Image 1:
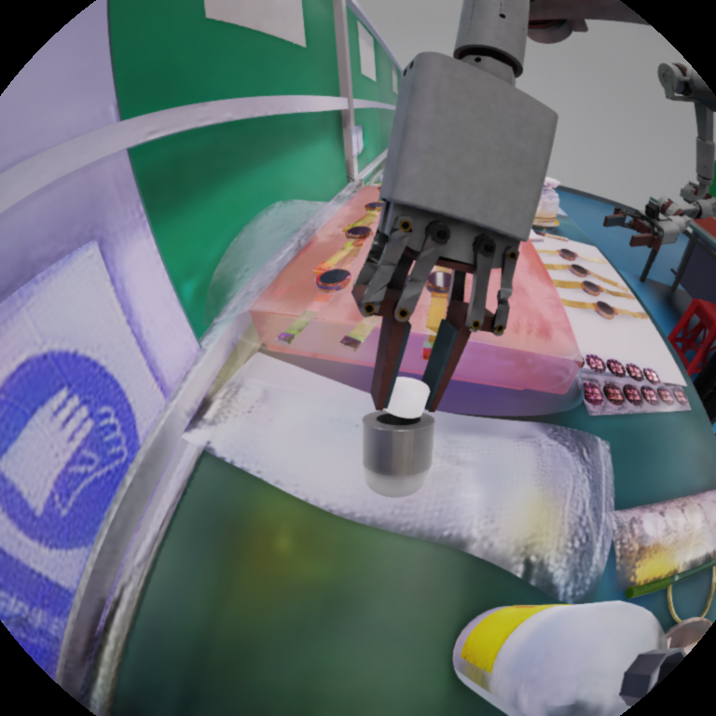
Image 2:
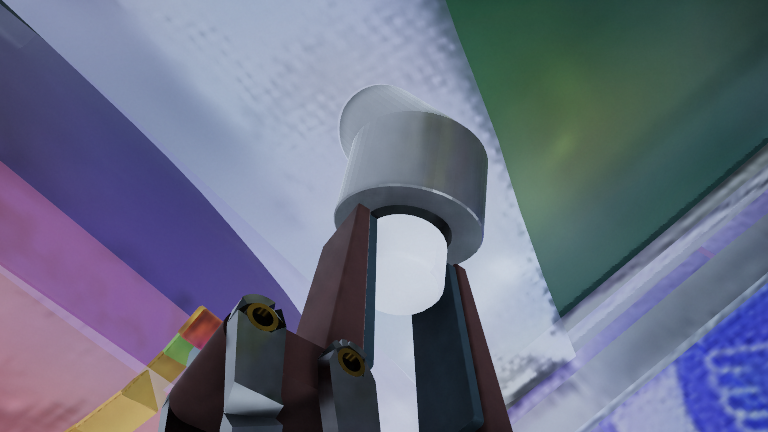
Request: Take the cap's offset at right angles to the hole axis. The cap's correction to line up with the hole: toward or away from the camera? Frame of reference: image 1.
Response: Away
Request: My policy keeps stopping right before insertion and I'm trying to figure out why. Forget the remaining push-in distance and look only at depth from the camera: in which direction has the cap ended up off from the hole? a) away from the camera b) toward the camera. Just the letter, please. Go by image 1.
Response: b
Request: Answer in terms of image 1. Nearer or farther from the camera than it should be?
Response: nearer
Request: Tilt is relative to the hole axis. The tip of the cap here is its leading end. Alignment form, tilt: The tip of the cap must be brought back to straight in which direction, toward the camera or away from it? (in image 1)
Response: The tip must be brought back 10° toward the camera.
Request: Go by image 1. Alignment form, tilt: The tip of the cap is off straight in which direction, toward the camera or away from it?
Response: The tip is off straight by 10° away from the camera.
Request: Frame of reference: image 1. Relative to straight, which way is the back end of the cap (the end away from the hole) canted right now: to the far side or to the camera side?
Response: Camera side
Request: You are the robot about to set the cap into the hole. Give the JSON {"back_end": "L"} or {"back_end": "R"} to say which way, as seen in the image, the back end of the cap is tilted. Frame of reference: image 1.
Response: {"back_end": "R"}
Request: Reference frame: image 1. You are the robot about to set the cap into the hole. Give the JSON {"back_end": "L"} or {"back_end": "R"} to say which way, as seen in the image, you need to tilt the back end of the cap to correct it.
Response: {"back_end": "L"}
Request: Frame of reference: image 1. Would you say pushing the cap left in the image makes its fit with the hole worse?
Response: No
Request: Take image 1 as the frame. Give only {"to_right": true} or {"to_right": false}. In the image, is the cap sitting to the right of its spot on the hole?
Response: {"to_right": true}
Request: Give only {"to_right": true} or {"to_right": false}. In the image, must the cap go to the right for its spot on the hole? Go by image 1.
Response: {"to_right": false}
